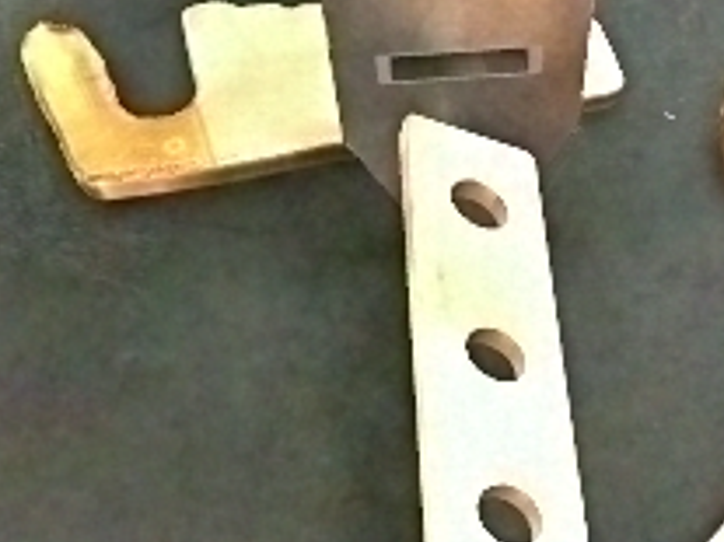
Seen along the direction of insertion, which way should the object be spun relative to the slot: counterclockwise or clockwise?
It should be spun counterclockwise.
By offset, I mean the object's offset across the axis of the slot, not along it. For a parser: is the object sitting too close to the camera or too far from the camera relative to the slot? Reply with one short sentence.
It is too far from the camera.
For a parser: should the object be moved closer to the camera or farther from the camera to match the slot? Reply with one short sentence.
It should be moved closer to the camera.
